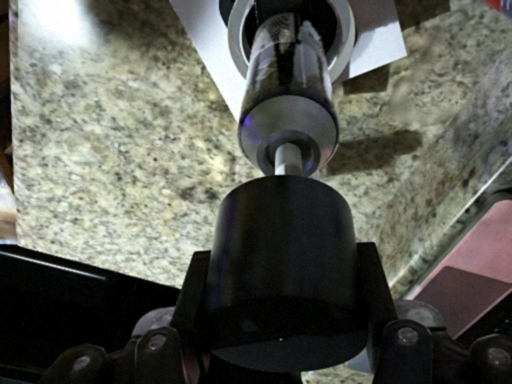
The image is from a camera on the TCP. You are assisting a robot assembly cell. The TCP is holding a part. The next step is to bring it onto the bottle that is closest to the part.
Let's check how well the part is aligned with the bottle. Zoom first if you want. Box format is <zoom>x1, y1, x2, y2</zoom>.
<zoom>160, 140, 400, 380</zoom>
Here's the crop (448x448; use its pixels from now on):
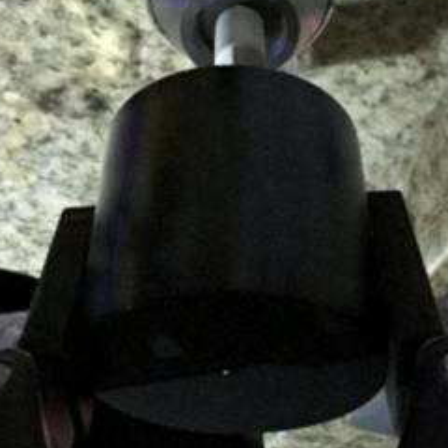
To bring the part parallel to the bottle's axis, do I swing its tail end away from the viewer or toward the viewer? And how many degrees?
7° toward
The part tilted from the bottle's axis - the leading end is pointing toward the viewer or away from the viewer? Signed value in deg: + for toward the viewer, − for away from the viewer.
7
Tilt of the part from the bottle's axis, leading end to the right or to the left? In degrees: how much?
0°
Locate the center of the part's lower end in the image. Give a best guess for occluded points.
[230, 155]
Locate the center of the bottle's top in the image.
[239, 66]
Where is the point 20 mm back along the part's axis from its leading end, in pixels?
[230, 237]
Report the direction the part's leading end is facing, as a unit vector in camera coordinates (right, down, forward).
[0.05, -0.71, 0.70]
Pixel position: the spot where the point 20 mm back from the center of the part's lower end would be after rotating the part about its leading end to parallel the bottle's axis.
[230, 230]
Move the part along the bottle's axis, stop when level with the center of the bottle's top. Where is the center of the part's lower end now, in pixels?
[231, 65]
